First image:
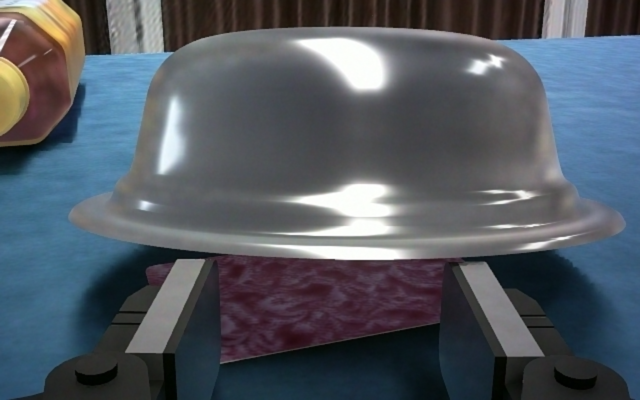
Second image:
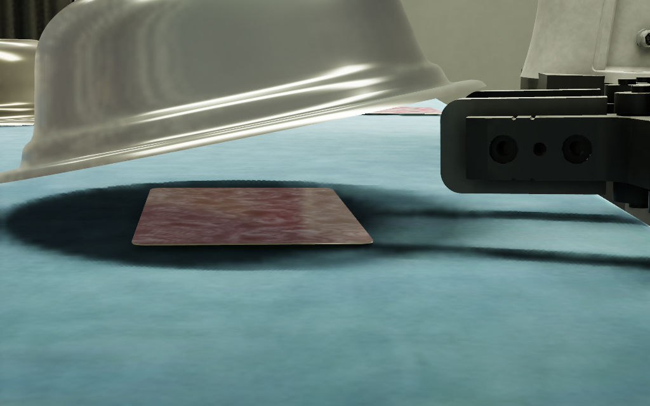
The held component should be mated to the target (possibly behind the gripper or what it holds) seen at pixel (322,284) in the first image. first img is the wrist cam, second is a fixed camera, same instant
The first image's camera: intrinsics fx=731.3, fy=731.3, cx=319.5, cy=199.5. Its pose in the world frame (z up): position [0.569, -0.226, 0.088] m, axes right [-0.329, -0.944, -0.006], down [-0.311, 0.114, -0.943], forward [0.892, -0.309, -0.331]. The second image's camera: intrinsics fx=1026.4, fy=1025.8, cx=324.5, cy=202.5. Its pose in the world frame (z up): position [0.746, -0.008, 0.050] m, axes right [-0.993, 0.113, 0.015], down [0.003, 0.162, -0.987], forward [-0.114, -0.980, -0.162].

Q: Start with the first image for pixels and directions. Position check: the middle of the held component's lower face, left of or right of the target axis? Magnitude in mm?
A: right, 6 mm

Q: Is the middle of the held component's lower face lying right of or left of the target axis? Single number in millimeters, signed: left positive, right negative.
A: -6

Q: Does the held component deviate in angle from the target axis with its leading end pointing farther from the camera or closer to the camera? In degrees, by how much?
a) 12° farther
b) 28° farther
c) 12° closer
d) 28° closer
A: c

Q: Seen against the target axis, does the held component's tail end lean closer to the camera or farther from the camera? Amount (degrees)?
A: farther, 12°

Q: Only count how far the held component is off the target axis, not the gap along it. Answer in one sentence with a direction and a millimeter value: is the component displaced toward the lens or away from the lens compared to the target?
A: It is displaced 4 mm away from the lens.

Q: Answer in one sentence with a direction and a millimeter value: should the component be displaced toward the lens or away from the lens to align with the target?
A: It should be displaced 4 mm toward the lens.
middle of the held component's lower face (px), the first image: [343, 206]
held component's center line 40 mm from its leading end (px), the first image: [345, 51]
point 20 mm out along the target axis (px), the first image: [321, 214]
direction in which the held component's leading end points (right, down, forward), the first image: [-0.01, 0.99, 0.12]
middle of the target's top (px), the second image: [247, 211]
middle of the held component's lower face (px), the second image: [239, 133]
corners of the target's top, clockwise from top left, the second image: [149, 187], [332, 187], [377, 242], [128, 244]
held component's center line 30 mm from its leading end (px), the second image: [217, 25]
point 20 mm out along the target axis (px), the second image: [247, 138]
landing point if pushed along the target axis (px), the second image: [239, 207]
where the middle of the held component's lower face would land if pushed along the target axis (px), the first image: [343, 278]

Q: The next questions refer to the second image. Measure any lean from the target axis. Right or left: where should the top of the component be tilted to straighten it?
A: right

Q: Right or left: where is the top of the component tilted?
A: left
